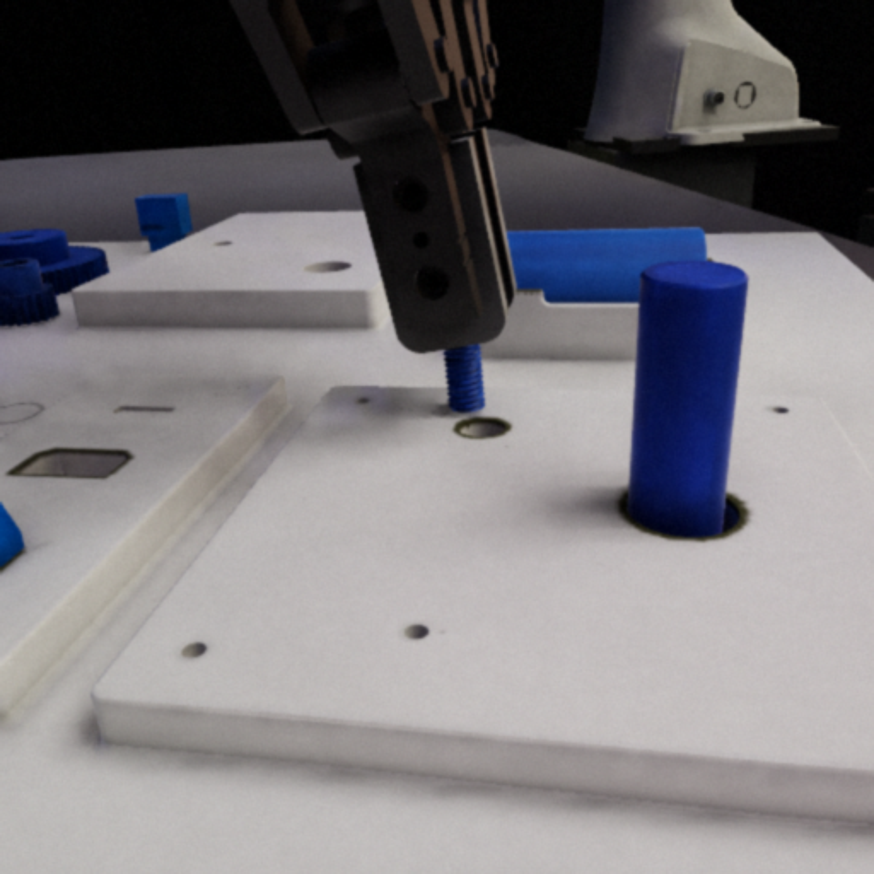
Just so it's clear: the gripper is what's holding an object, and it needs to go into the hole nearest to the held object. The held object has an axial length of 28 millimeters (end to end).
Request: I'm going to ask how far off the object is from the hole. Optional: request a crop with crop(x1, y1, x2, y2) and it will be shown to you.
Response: crop(400, 290, 580, 470)
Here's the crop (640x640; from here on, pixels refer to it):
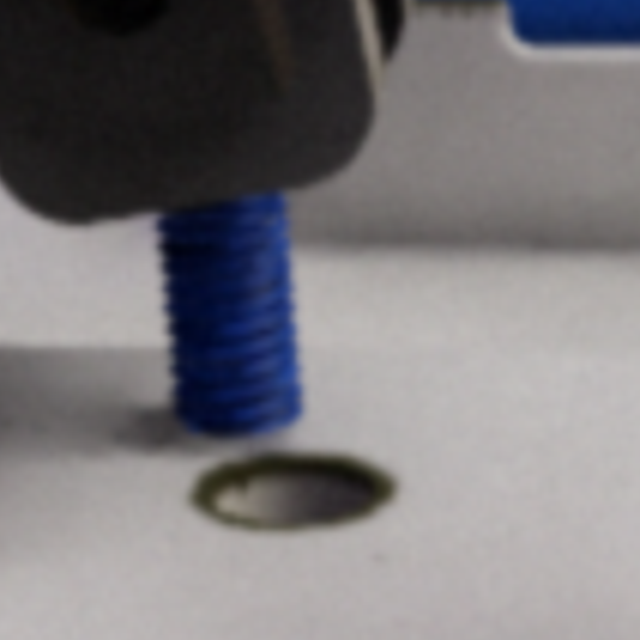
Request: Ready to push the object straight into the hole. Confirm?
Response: No. Swing the object's back end 4° to the right, pivoting on its bottom. Move the object 3.1 mm to the right and 9.8 mm nearer to the camera. Then push it straight in.
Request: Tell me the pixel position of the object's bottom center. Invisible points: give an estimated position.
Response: x=239, y=416
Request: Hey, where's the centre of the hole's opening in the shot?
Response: x=292, y=489
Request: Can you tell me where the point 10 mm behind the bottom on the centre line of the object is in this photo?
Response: x=223, y=262
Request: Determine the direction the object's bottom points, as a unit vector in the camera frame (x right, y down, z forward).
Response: [0.11, 0.91, 0.41]
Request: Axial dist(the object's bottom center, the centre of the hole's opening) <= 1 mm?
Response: Yes
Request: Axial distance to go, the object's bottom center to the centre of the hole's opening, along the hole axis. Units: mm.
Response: 0.8 mm
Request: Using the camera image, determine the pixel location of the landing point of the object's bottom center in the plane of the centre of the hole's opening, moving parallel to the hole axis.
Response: x=239, y=428
